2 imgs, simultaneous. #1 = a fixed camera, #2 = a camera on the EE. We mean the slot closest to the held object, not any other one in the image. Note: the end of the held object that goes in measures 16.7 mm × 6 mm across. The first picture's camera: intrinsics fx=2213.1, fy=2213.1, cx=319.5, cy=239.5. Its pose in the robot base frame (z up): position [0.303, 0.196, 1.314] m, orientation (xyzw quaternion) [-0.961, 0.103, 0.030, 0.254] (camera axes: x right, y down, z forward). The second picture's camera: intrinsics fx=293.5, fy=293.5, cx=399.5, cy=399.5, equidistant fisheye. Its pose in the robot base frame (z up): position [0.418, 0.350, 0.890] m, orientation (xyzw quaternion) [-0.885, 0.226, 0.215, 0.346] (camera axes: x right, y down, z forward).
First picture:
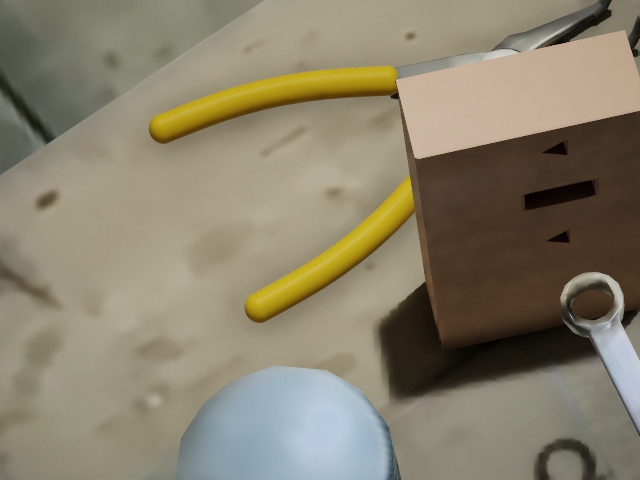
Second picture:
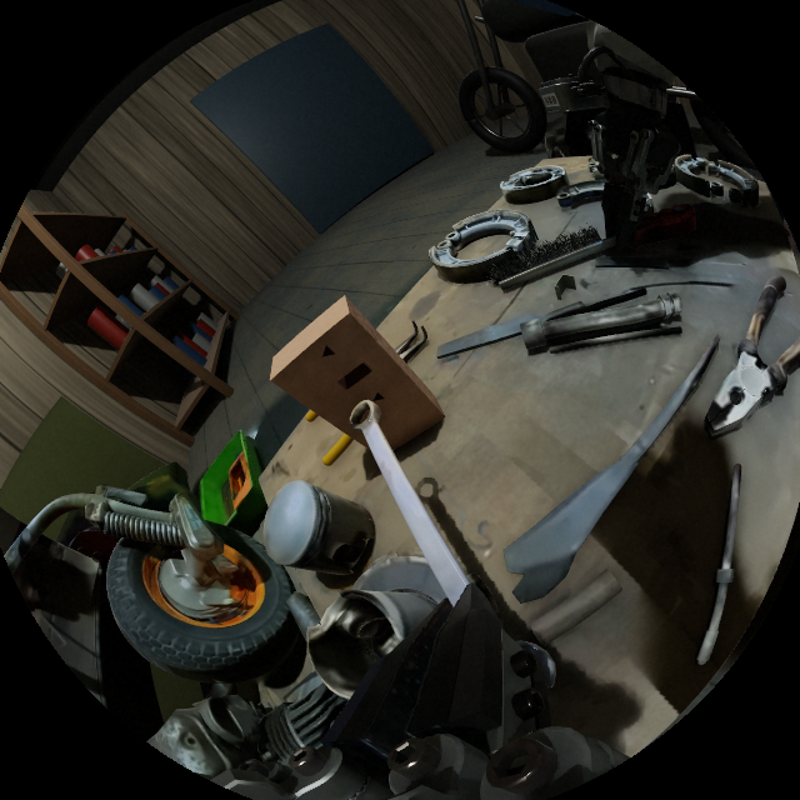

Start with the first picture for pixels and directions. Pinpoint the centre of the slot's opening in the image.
[560, 195]
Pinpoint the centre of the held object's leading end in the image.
[579, 279]
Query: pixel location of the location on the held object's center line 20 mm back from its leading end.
[611, 341]
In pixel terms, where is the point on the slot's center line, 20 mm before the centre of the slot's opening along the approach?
[578, 258]
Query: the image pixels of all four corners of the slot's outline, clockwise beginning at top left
[524, 194], [595, 179], [595, 195], [525, 210]
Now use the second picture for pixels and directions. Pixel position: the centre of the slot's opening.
[354, 376]
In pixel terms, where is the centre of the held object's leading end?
[360, 407]
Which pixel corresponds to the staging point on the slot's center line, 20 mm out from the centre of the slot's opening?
[360, 398]
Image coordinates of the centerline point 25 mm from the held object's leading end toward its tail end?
[375, 437]
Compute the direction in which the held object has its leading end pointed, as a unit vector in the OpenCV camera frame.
[-0.38, -0.54, 0.75]
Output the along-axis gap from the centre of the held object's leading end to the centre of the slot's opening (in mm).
26.1
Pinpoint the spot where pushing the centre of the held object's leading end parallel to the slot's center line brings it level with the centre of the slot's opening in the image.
[353, 377]
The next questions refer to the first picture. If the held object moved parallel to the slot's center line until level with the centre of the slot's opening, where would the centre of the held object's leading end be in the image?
[556, 196]
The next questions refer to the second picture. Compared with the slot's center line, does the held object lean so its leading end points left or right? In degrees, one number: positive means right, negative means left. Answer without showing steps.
-8
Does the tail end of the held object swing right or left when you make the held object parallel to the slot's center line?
left
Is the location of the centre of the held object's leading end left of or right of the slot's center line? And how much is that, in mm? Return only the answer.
0.9 mm left
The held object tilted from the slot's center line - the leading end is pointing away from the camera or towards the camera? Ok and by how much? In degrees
6 deg away
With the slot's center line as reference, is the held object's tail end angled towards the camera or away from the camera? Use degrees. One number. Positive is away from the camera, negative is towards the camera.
-6
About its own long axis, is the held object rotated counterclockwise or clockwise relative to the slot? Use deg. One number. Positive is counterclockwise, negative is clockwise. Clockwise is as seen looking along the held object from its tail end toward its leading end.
4
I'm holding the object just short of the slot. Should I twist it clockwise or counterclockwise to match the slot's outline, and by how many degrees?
Clockwise, 4 degrees.
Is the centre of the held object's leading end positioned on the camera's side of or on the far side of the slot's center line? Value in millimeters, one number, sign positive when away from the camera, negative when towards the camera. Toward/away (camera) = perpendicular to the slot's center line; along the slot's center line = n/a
0.6
